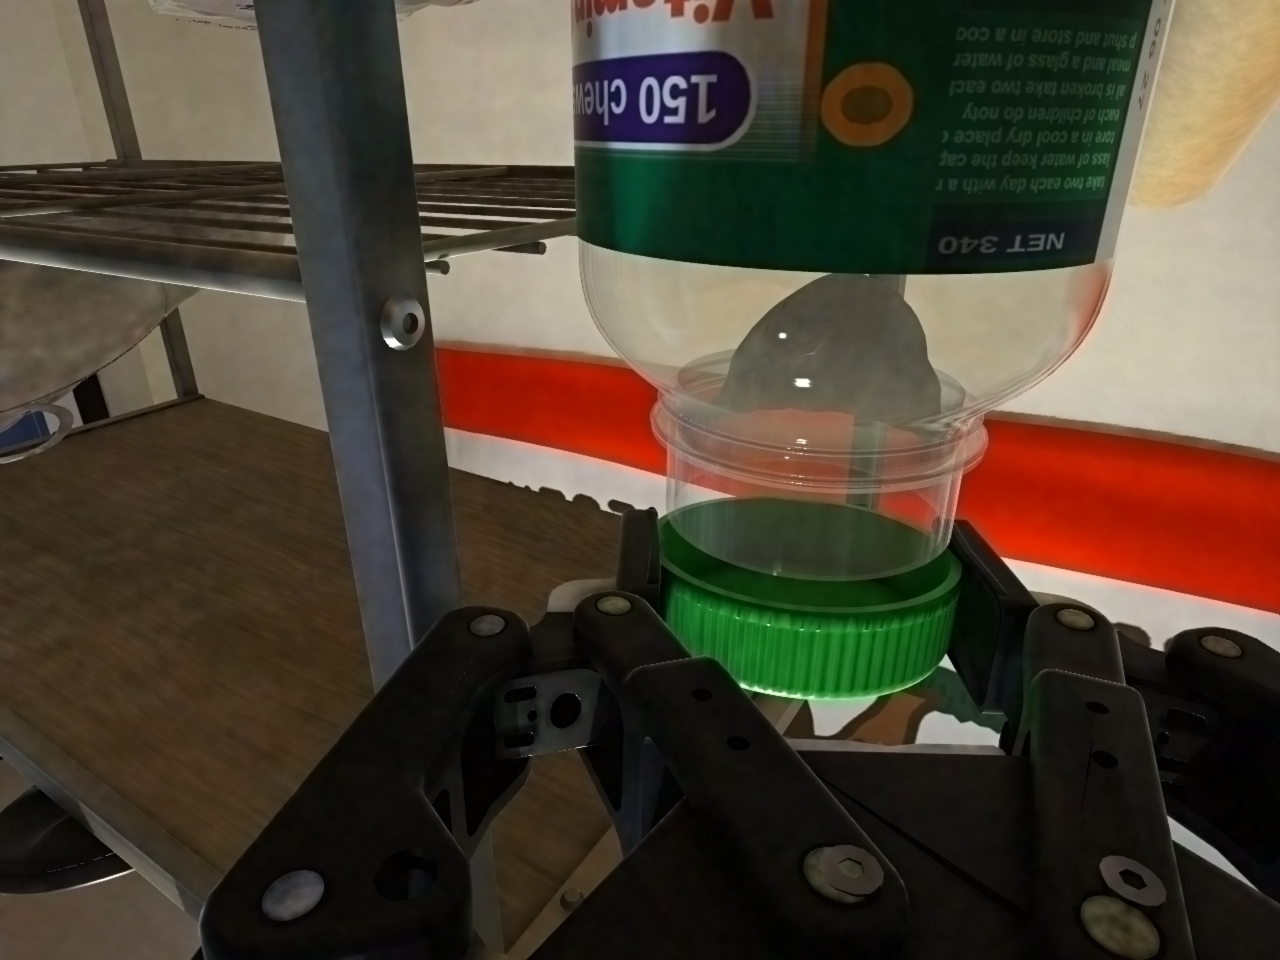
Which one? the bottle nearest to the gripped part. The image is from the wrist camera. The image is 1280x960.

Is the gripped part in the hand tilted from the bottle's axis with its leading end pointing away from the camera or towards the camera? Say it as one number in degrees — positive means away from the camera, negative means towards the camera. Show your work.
Leading end at [799, 543]
10 mm back along its center line: [795, 591]
If it were straight, that would be at [795, 588]
The difference has a component of 3.1 px towards the camera
At about 2.64 px/mm, that's 3.1 / 2.64 = 1.2 mm
Its rear end leans asin(1.2 / 10) = 7° that way, so its leading end points away from the camera
Final answer: 7
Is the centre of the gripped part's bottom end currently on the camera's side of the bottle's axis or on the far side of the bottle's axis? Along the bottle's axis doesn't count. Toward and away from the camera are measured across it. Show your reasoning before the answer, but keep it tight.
Leading end at [799, 543], bottle at [804, 511]
Gap along the axis ≈ 10.0 mm
Pushed straight on, it lands at [803, 496]
Its miss has a component of 14.3 px away from the camera
Scale that way ≈ 2.3 px/mm
Offset = 14.3 / 2.3 = 6.2 mm
Final answer: far side
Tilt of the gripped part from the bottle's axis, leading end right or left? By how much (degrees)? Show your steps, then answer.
Leading end at [799, 543]
10 mm back along its center line: [795, 591]
If it were straight, that would be at [795, 588]
The difference has a component of 0.2 px left
At about 5.19 px/mm, that's 0.2 / 5.19 = 0.0 mm
Its rear end leans asin(0.0 / 10) = 0° that way
Final answer: 0 degrees
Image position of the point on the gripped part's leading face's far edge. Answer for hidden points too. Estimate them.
[803, 496]
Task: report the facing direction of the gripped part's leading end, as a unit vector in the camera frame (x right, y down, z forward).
[0.03, -0.95, -0.30]
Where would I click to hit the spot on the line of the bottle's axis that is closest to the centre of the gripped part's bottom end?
[800, 559]
